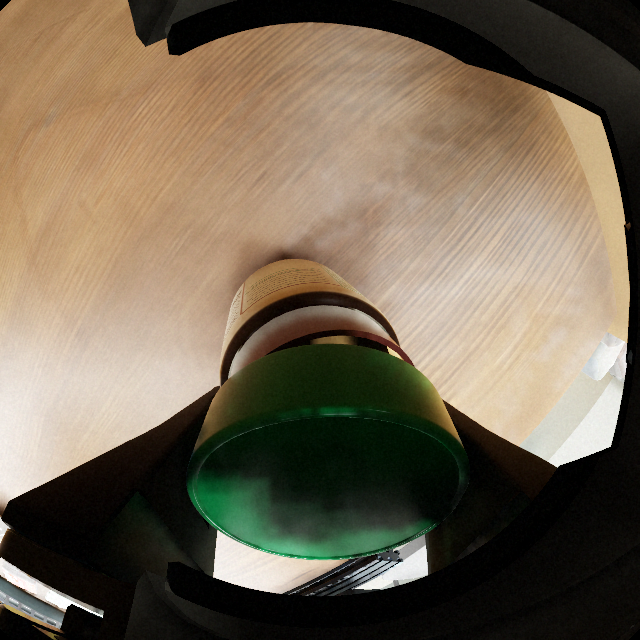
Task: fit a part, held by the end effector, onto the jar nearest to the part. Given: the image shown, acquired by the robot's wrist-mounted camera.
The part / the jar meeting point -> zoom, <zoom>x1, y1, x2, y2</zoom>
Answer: <zoom>40, 250, 420, 630</zoom>
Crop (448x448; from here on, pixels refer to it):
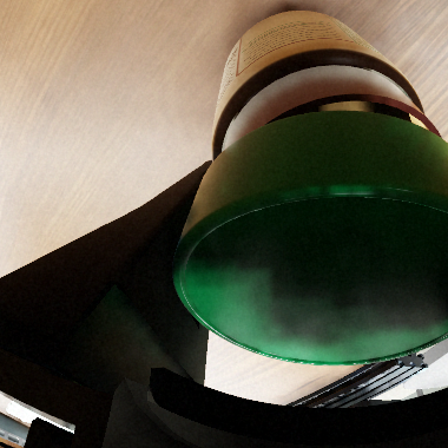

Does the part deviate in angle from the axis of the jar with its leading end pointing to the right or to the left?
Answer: Right

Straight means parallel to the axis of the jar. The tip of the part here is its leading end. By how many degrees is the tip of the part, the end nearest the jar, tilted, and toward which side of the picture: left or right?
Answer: 12° to the right

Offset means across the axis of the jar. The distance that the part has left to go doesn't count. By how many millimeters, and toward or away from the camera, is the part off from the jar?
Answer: 2.0 mm away from the camera.

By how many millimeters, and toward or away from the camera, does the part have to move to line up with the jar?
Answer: 2.0 mm toward the camera.
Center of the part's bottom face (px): (338, 235)
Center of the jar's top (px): (341, 202)
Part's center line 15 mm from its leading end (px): (340, 287)
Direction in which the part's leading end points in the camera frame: [-0.01, -0.41, 0.91]
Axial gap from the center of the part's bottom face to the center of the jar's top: 0.0085 m
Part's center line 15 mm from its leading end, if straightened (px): (355, 284)
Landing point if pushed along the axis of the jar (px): (330, 211)
